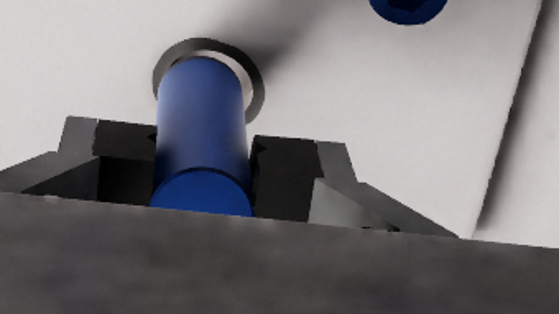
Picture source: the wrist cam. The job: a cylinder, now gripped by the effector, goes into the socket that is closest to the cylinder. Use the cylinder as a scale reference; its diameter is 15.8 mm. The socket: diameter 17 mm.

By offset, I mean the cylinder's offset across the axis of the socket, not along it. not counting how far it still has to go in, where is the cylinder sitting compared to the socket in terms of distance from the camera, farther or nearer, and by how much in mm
nearer, 2 mm
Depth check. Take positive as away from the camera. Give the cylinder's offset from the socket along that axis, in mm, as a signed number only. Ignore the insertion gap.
-2
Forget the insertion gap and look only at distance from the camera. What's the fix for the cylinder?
Move it away from the camera.
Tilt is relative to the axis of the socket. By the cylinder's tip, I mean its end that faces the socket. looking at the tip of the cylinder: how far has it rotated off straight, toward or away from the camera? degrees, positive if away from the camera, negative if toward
+15°
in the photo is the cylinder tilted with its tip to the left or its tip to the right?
left
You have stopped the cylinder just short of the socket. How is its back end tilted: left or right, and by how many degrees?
Right, 7°
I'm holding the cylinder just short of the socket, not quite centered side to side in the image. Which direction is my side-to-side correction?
Rightward.
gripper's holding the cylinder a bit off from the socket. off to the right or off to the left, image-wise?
to the left
